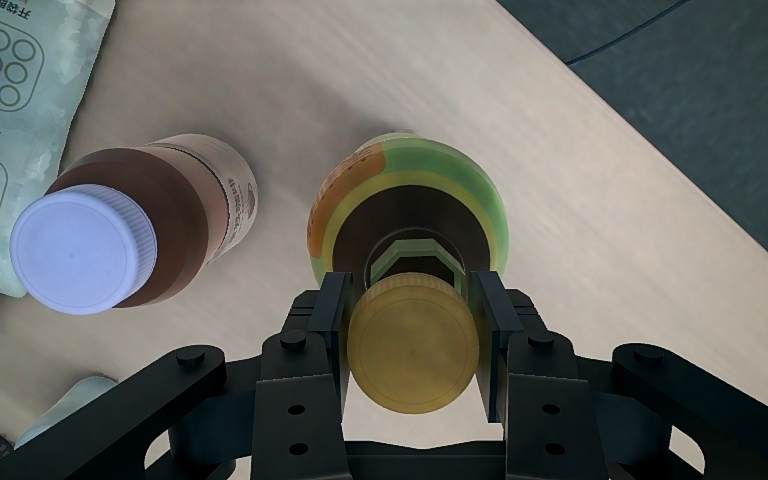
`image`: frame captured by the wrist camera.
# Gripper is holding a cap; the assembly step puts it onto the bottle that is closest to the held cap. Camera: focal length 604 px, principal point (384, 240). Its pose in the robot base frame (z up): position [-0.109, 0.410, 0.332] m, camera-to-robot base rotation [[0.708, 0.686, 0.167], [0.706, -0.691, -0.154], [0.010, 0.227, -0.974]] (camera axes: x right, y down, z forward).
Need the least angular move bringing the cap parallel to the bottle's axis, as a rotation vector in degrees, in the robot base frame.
[4, 6, 0]

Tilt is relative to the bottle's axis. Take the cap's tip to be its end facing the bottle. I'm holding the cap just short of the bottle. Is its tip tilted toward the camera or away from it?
Away from the camera.

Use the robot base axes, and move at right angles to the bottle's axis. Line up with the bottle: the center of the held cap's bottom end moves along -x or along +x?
-x

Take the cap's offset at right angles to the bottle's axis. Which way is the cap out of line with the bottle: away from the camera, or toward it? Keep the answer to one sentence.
It is out of line away from the camera.

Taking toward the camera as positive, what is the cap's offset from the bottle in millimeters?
-7.6 mm

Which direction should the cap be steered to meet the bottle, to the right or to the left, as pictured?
It should be steered to the right.

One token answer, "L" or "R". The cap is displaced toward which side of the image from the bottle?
L

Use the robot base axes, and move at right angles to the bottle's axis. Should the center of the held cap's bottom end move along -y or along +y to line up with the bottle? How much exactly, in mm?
+y, 7.2 mm

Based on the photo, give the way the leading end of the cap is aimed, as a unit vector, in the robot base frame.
[0.11, -0.07, -0.99]
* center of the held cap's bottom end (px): (411, 333)
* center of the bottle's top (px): (418, 296)
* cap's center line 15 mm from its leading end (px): (413, 350)
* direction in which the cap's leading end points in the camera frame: [0.02, -0.10, 0.99]
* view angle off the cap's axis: 15 degrees
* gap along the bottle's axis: 5.2 mm
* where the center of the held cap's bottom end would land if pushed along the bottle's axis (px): (410, 326)
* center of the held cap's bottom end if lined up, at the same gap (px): (419, 303)
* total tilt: 8 degrees
